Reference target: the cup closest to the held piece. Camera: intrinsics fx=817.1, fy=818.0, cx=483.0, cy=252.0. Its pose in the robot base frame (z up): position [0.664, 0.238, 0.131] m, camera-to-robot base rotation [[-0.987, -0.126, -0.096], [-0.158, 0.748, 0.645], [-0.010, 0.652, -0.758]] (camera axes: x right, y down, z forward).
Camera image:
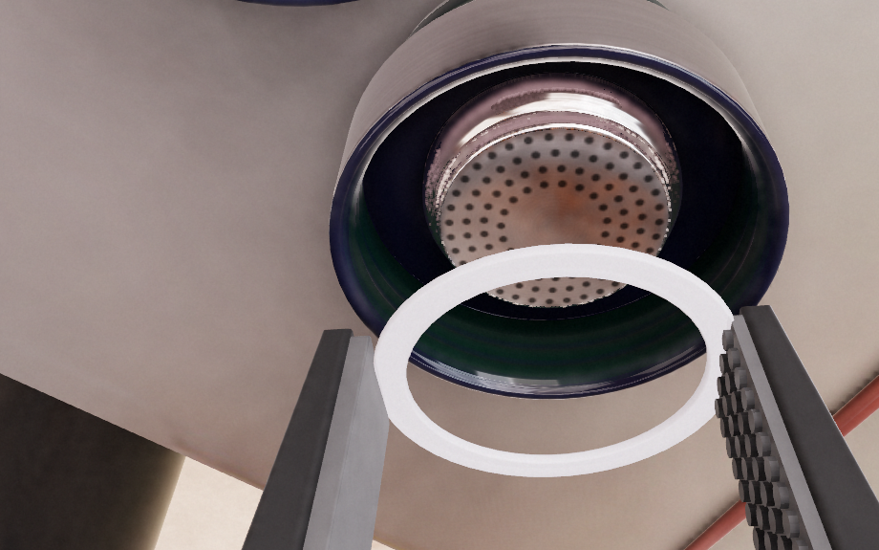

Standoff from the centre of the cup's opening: 4.9 mm
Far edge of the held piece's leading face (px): [563, 467]
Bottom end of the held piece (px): [555, 372]
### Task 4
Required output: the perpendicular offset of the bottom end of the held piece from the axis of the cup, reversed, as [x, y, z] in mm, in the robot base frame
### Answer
[4.1, -20.5, 0.0]
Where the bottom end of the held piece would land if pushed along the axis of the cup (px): [553, 350]
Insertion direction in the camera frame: [0.01, -0.65, 0.76]
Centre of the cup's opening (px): [556, 255]
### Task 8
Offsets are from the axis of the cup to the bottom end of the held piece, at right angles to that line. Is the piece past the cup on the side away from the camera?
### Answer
Yes
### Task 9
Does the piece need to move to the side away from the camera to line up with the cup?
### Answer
No
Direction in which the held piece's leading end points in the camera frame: [-0.02, -0.70, 0.71]
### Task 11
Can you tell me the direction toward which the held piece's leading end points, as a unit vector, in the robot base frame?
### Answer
[0.04, -0.06, -1.00]
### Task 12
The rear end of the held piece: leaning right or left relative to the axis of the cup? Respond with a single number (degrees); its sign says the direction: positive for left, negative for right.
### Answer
-1
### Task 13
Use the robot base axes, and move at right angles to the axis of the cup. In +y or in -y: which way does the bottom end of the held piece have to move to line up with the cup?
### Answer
-y
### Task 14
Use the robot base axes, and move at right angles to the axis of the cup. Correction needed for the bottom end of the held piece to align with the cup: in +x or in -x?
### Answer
+x
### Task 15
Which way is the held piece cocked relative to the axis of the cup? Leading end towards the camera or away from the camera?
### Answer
Towards
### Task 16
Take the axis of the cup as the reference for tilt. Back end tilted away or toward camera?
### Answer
away
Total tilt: 4°
